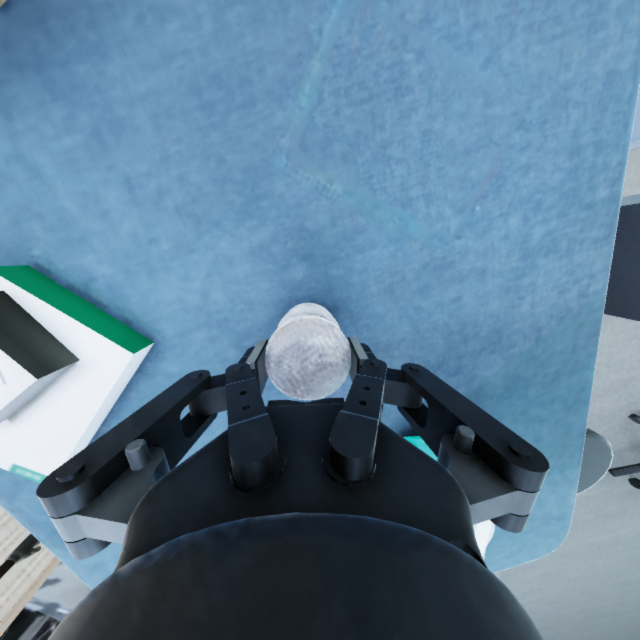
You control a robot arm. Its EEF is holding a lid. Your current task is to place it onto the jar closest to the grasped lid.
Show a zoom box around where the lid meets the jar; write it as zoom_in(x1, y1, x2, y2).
zoom_in(230, 280, 380, 430)
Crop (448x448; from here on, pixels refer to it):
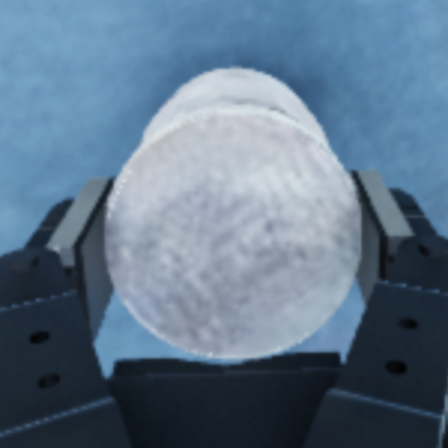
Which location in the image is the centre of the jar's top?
(234, 185)
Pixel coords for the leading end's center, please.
(234, 223)
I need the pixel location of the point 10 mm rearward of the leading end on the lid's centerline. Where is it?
(234, 238)
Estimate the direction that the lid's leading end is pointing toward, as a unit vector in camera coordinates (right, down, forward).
[-0.04, -0.17, 0.98]
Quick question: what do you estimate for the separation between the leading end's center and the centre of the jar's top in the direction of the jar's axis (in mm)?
21.4
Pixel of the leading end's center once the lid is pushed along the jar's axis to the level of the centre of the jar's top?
(235, 186)
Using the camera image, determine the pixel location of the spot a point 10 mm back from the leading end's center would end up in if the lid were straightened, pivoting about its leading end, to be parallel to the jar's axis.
(234, 244)
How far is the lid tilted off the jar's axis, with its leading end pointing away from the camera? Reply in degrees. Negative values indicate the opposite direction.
7.6
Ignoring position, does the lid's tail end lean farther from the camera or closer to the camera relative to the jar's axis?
closer
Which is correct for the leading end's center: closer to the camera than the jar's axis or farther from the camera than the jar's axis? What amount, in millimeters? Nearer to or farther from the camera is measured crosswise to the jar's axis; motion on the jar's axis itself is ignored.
0.2 mm farther
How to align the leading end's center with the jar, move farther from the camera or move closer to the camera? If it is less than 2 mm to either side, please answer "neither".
neither
